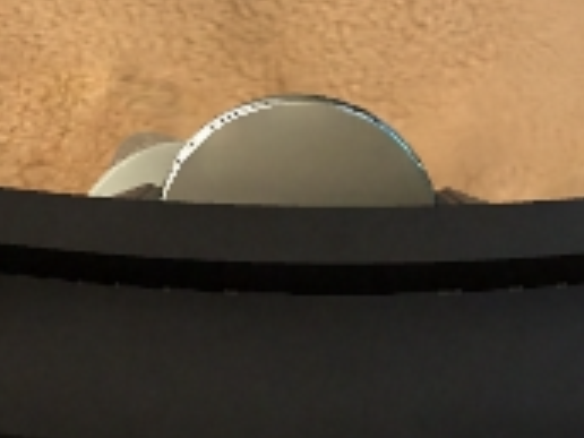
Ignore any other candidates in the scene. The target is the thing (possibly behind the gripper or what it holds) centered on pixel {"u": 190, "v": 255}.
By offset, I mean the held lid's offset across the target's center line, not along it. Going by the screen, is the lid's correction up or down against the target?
The correction is down on the screen.

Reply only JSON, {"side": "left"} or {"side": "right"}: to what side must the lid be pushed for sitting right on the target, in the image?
{"side": "left"}
